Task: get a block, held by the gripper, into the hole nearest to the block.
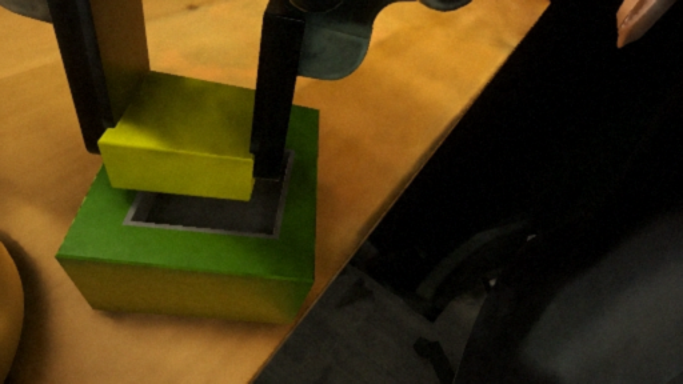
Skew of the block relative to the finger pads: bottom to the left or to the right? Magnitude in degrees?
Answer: 1° left
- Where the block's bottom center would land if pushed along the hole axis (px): (200, 169)
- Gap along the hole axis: 4.4 mm
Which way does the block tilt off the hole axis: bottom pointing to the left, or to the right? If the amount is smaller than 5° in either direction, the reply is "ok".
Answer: ok
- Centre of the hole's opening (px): (221, 182)
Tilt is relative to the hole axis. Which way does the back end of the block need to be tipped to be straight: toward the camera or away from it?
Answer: The back end needs to be tipped toward the camera.
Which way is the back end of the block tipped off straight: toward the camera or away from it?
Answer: The back end is tipped away from the camera.
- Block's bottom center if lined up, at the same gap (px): (221, 171)
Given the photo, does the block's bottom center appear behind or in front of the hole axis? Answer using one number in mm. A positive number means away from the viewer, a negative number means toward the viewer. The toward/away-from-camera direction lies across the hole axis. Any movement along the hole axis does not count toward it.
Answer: 4.1
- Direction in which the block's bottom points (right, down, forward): [-0.24, 0.65, 0.73]
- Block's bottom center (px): (200, 158)
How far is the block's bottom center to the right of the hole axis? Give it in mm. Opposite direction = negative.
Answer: -5.0
